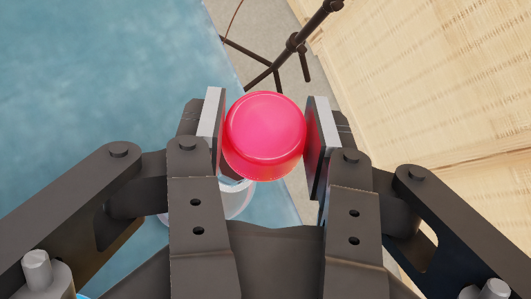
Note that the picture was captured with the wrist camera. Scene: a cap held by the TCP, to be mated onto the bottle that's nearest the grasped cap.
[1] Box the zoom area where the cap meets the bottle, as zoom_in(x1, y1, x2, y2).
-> zoom_in(190, 50, 380, 240)
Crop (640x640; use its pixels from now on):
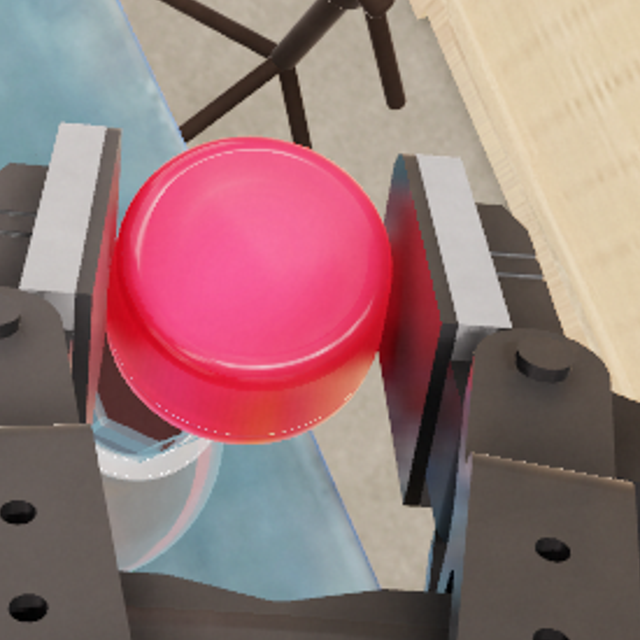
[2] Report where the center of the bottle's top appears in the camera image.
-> [160, 367]
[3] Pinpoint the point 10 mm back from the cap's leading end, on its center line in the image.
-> [250, 279]
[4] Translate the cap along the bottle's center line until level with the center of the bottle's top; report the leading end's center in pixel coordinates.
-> [126, 398]
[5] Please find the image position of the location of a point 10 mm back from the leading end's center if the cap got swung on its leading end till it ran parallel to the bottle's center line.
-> [269, 295]
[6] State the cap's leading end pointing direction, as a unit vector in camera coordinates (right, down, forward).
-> [-0.09, 0.37, 0.92]
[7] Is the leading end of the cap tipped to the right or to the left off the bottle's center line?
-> right
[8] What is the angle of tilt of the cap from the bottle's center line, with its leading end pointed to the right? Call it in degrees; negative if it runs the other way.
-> 12
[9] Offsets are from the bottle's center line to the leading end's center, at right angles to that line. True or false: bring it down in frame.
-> False
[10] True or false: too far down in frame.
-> True
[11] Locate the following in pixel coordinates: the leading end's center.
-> [242, 314]
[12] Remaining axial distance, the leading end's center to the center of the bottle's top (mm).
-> 62.0 mm
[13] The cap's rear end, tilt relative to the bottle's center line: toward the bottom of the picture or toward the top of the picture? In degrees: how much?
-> up, 10 degrees
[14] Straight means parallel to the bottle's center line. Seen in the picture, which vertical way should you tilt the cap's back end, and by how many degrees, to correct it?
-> Down, 10°
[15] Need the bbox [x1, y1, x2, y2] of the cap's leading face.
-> [105, 192, 377, 445]
